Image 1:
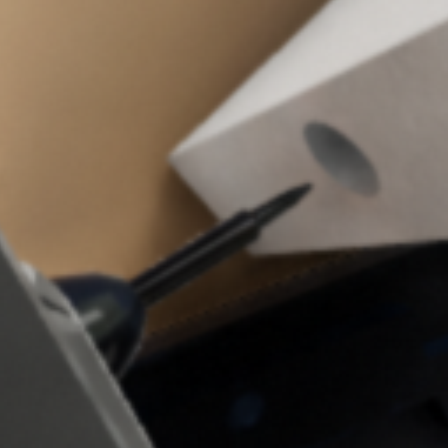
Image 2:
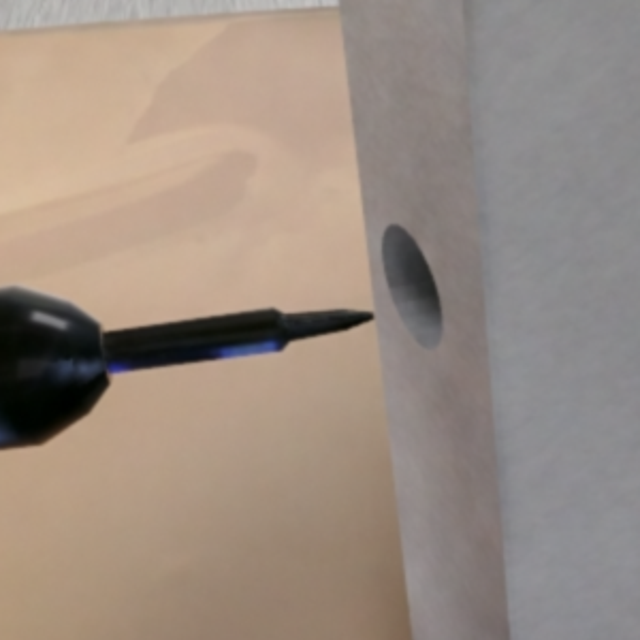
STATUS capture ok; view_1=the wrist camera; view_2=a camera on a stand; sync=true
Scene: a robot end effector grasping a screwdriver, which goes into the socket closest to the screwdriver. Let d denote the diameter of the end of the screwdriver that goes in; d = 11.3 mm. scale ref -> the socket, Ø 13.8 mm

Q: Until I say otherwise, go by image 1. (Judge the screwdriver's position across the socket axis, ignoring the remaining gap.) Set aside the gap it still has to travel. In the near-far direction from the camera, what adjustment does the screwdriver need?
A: Move it nearer the camera.

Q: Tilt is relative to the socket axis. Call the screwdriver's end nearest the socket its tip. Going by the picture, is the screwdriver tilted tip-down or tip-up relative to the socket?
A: tip-down

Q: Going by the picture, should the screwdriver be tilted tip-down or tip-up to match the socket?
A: tip-up

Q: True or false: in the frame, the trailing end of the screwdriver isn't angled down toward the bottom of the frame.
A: True
